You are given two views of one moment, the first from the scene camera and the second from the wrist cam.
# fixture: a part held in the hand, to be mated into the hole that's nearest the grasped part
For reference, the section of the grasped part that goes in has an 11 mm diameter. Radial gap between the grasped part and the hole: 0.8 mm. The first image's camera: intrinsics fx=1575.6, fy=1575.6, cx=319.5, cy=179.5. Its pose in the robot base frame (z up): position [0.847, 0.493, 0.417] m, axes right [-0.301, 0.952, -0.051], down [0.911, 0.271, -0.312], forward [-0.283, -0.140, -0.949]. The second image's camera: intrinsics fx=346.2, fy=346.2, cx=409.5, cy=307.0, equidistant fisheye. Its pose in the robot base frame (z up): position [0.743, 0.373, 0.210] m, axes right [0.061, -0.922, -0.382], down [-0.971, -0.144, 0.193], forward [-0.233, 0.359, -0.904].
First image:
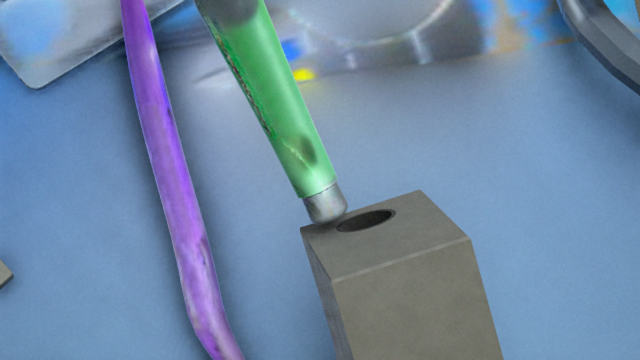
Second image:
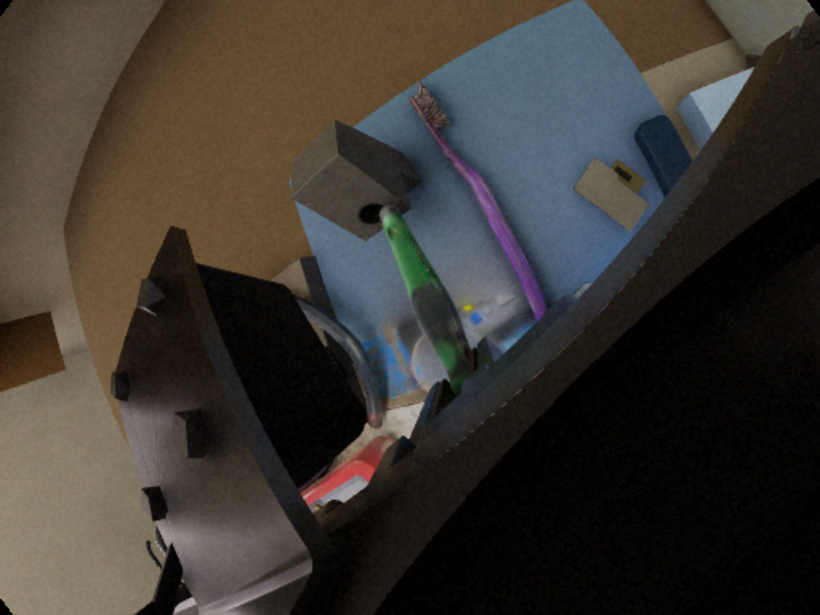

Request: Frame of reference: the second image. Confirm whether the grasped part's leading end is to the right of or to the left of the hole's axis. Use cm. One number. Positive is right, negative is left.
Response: +0.74

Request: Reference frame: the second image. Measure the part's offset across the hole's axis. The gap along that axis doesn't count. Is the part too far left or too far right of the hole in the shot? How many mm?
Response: Right, 7.4 mm

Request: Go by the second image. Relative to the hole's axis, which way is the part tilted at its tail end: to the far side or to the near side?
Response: near side

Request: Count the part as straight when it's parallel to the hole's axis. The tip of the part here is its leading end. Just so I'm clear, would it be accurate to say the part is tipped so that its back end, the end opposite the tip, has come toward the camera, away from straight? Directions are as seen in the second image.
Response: Yes

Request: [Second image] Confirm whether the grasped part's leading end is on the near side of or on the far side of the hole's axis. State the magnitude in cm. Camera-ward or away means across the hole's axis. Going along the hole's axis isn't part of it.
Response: 0.21 cm to the near side

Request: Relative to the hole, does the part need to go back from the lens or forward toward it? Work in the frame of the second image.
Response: Back from the lens, 2.1 mm.

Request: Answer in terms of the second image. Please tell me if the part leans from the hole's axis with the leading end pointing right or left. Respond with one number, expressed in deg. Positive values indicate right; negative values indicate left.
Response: -9

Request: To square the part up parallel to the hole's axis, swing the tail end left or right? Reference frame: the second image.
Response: left

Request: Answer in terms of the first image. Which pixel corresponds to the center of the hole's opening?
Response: [366, 220]

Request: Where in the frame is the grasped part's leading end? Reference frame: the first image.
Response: [332, 217]

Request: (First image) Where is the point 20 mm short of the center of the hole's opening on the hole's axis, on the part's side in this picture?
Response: [342, 140]

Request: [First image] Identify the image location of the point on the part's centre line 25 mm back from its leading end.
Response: [286, 123]

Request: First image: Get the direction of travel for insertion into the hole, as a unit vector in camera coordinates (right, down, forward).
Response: [0.28, 0.93, 0.24]

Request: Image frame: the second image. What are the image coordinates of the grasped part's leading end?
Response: [387, 211]

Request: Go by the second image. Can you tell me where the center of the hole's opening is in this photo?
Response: [372, 213]

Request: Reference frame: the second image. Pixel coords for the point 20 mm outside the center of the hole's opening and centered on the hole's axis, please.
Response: [378, 244]

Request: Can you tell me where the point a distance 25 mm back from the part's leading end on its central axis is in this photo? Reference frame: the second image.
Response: [405, 246]

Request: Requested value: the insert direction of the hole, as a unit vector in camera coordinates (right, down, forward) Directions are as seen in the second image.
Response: [-0.20, -0.85, 0.49]

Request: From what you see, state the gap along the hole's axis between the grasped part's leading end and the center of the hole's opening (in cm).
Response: 0.25

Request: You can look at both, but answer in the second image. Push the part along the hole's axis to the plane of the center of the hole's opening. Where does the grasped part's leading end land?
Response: [387, 207]

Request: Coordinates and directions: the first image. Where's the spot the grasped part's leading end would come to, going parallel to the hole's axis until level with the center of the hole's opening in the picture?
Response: [335, 227]

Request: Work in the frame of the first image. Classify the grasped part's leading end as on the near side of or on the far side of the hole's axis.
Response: far side

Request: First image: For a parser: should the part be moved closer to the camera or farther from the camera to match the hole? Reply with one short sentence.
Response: It should be moved closer to the camera.
